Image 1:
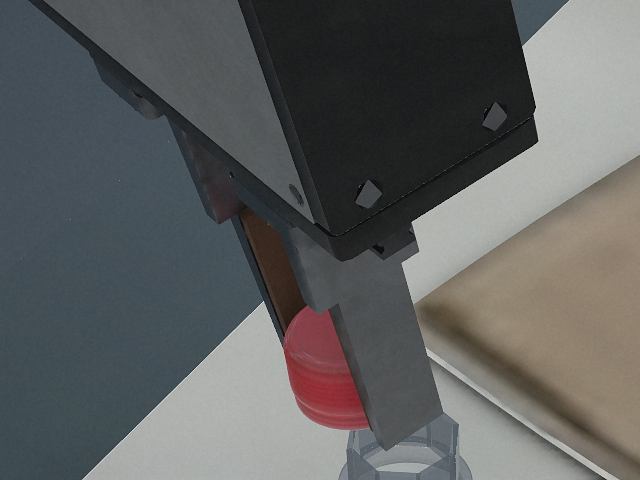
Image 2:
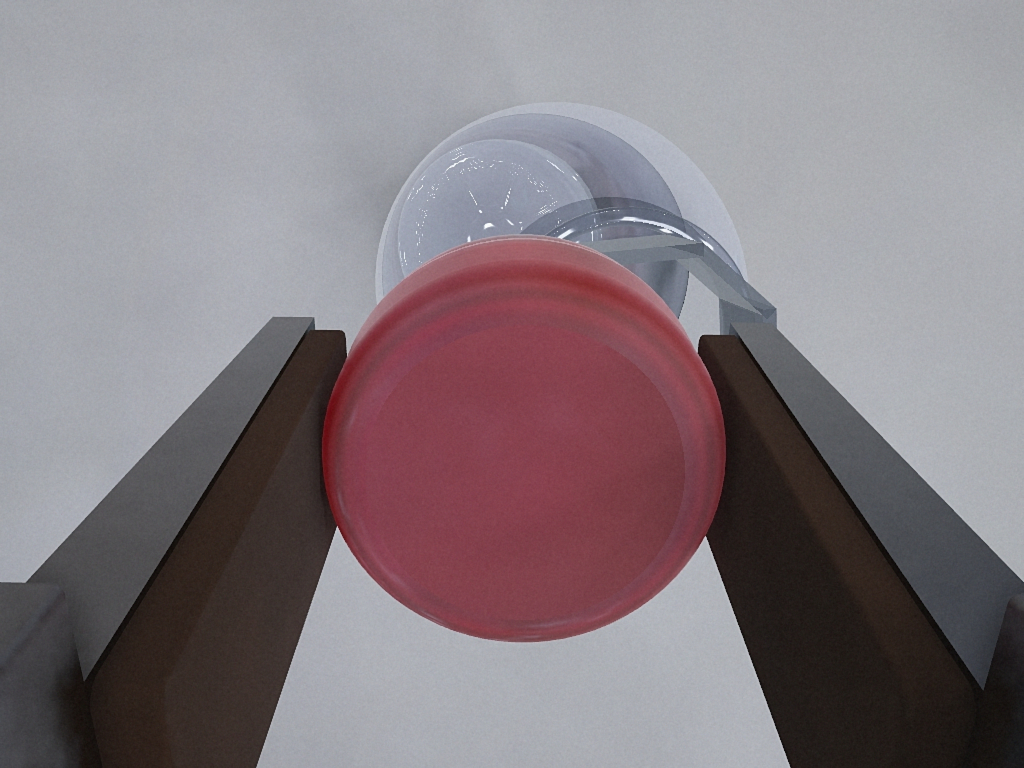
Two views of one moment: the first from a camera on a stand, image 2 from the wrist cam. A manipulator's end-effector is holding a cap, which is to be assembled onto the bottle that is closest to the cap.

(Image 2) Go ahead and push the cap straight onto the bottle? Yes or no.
No. Tilt the cap's tail end 5 degrees to the right and 5 degrees toward the top of the picture, pivoting on its leading end. Shift the cap 14.8 mm to the right and 1.3 mm toward the top of the picture. Then guide it straight on.
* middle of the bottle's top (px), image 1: (402, 437)
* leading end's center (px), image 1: (361, 384)
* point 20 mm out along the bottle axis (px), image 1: (399, 373)
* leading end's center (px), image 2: (520, 402)
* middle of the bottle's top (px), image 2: (658, 371)
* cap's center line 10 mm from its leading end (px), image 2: (522, 440)
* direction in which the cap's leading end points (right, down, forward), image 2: [0.00, -0.30, 0.95]
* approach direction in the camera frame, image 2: [-0.10, -0.22, 0.97]
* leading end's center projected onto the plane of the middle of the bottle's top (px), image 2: (514, 387)
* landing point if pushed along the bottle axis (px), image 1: (362, 403)

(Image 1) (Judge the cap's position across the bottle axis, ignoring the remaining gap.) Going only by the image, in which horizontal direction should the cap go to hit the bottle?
Rightward

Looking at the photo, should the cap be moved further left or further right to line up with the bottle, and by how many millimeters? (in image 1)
Further right, 8.9 mm
